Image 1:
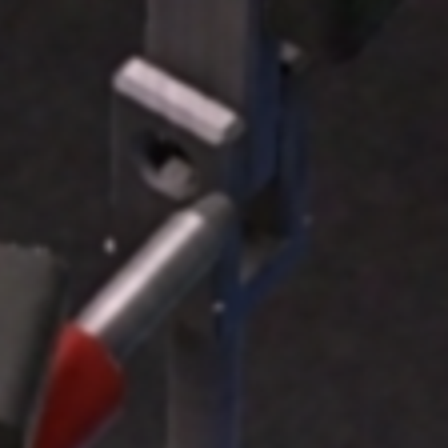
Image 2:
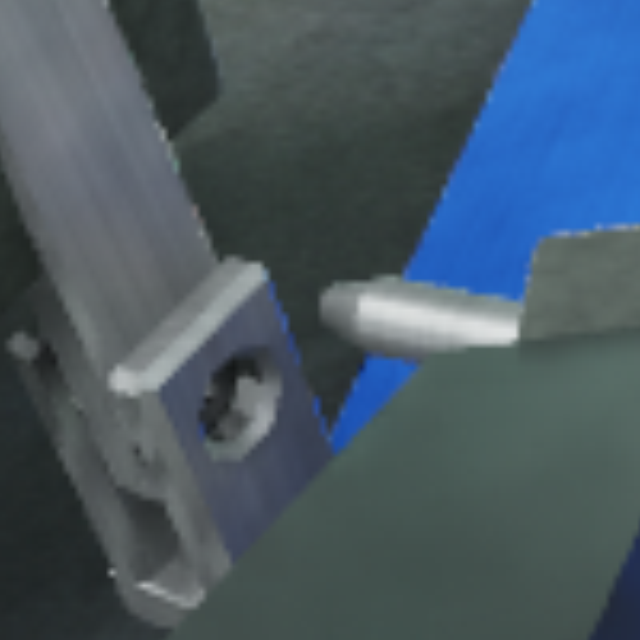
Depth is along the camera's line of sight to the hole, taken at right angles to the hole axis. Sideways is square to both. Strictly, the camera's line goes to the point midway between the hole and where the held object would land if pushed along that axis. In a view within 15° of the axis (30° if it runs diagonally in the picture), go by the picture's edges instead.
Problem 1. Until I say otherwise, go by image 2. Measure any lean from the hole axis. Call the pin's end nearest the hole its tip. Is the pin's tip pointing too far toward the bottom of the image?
Yes
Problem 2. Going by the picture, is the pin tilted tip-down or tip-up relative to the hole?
tip-down
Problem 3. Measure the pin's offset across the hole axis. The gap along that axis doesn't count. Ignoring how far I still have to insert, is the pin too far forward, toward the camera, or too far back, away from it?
It's too far back.
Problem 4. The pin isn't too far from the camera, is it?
Yes, it is.
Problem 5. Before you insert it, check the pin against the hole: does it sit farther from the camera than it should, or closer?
Farther
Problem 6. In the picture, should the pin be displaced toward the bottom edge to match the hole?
Yes
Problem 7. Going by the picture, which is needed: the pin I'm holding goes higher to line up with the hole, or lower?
lower
